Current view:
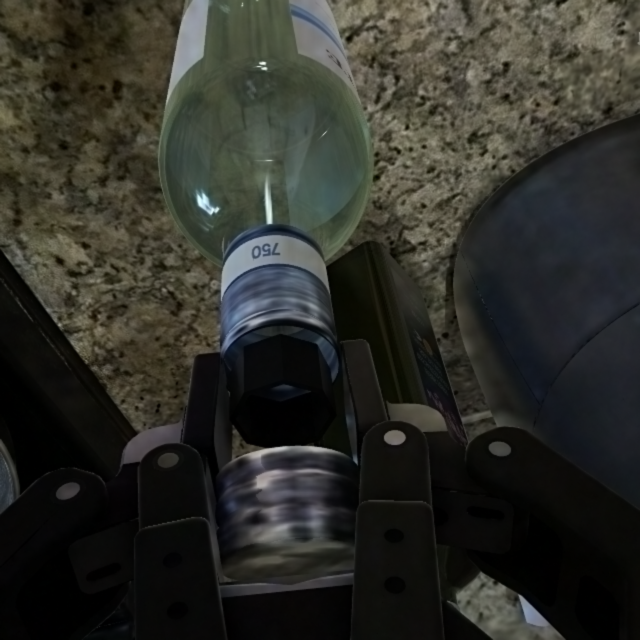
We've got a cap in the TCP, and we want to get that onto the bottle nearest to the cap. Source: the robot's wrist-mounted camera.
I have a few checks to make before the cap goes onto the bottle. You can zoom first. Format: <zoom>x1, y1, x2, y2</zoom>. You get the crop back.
<zoom>80, 320, 400, 640</zoom>
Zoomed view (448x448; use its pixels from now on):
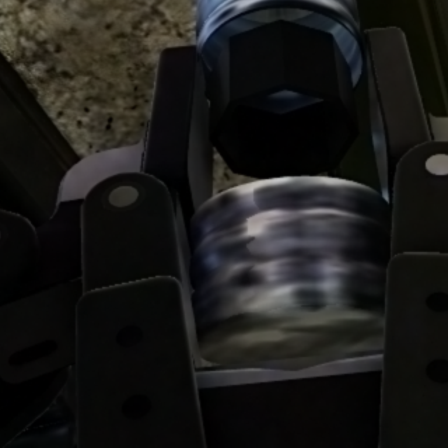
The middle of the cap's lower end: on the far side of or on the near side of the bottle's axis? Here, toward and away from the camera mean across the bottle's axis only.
near side
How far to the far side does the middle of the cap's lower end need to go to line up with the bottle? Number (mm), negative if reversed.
3
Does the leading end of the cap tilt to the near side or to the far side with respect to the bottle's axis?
near side
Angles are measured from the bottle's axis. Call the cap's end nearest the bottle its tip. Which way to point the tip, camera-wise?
Away from the camera.
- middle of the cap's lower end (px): (291, 217)
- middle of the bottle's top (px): (285, 135)
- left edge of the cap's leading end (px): (189, 224)
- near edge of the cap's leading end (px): (288, 174)
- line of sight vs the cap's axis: 67.9 deg
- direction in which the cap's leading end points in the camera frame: [-0.08, -0.82, 0.56]
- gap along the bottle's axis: 18 mm
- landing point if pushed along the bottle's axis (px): (285, 125)
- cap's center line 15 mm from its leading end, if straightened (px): (296, 307)
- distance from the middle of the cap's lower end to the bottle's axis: 3 mm
